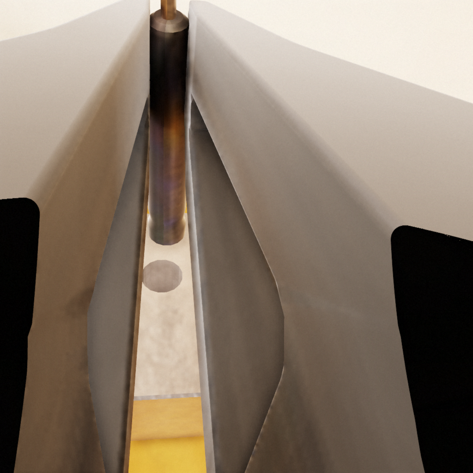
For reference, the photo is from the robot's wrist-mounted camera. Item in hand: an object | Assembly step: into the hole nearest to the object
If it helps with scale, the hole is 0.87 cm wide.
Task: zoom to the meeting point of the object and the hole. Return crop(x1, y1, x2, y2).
crop(20, 100, 260, 340)
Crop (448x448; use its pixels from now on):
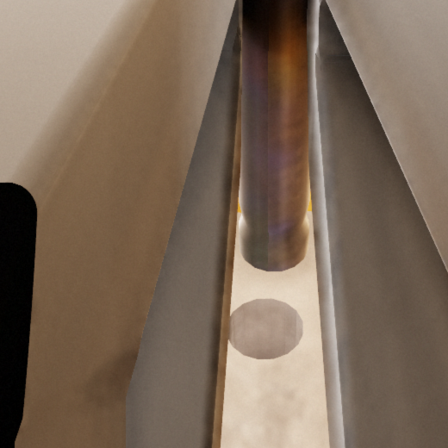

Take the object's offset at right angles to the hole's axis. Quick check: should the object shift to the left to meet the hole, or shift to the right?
It should shift to the left.

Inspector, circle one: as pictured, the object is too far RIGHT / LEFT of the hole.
Right

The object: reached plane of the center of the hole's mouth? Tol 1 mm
no

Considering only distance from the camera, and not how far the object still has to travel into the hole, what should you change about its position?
Move it closer to the camera

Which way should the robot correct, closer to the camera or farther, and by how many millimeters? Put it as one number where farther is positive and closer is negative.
-1.0 mm
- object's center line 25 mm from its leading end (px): (274, 71)
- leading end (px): (273, 248)
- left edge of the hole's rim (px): (225, 328)
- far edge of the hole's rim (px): (264, 298)
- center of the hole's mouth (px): (265, 328)
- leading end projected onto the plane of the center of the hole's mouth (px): (273, 321)
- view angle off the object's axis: 38°

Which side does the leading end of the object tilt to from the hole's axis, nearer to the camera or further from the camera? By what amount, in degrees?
further, 3°
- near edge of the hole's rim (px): (265, 359)
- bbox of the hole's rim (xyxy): [226, 298, 303, 359]
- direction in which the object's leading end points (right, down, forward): [-0.10, 0.62, 0.78]
